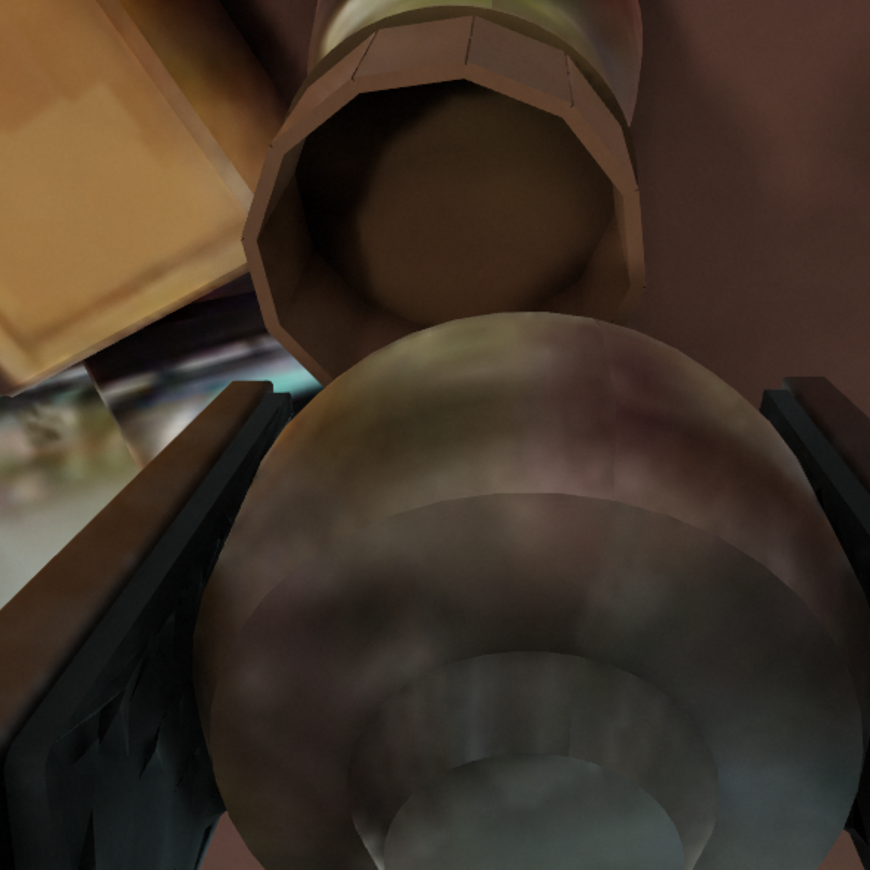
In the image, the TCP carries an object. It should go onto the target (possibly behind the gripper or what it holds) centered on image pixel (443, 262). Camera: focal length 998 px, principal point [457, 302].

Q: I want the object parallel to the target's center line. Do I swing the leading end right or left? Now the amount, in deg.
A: 0°
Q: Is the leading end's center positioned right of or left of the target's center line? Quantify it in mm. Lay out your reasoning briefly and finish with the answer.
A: Leading end at [525, 556], target at [443, 262]
Gap along the axis ≈ 23.2 mm
Pushed straight on, it lands at [524, 389]
Its miss has a component of 89.0 px right
Scale that way ≈ 10.69 px/mm
Offset = 89.0 / 10.69 = 8.3 mm
Answer: right, 8.3 mm
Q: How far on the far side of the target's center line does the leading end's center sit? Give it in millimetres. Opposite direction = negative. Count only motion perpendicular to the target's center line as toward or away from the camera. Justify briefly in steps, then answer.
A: Leading end at [525, 556], target at [443, 262]
Gap along the axis ≈ 23.2 mm
Pushed straight on, it lands at [524, 389]
Its miss has a component of 120.6 px away from the camera
Scale that way ≈ 9.28 px/mm
Offset = 120.6 / 9.28 = 13.0 mm
Answer: +13.0
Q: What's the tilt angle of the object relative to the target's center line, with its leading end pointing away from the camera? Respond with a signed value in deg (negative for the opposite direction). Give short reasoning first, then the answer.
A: If it were straight, the object would be seen about 42° from end-on
It's seen about 37° from end-on
Its back end leans 42 - 37 = 5° toward the camera, so its leading end points away from the camera
Answer: +5
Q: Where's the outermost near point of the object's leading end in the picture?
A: [548, 307]
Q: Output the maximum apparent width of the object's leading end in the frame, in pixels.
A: 544 px
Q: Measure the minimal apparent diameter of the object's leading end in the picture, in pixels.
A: 450 px
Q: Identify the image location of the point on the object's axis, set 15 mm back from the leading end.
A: [529, 704]
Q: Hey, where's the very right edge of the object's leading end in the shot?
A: [798, 575]
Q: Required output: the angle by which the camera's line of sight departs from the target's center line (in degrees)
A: 26°
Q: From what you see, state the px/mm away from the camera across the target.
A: 9.9
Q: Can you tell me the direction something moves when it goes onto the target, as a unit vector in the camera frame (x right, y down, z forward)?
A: [0.06, -0.47, 0.88]
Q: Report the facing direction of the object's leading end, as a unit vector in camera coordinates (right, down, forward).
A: [0.05, -0.38, 0.92]
